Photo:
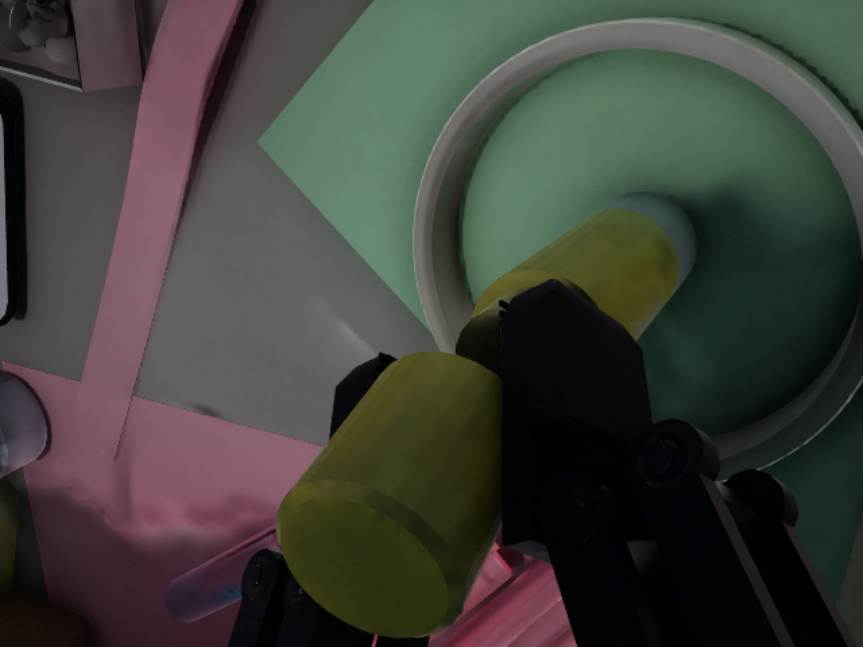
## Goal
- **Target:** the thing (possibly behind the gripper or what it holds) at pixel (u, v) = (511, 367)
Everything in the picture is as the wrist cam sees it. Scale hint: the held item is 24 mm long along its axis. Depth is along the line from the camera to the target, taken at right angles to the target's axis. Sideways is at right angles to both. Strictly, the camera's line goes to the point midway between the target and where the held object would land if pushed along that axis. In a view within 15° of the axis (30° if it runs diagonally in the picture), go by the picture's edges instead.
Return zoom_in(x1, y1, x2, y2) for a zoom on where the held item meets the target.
zoom_in(270, 240, 630, 600)
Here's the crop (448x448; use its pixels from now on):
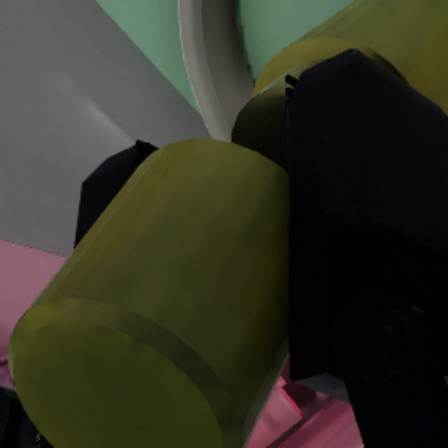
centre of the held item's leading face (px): [226, 230]
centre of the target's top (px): [300, 159]
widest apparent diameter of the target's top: 158 px
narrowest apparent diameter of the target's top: 132 px
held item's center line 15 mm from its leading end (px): [161, 335]
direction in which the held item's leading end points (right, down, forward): [0.39, -0.51, 0.77]
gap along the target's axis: 13.3 mm
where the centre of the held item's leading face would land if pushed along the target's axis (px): [281, 178]

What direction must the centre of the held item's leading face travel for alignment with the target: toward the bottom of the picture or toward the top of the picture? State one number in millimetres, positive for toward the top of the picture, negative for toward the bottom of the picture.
0.1

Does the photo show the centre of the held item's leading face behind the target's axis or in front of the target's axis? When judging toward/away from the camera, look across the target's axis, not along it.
behind

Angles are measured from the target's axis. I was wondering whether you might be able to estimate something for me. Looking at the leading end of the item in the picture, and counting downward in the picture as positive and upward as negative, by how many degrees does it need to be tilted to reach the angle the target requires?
+10.3°

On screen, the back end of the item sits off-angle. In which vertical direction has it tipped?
Down
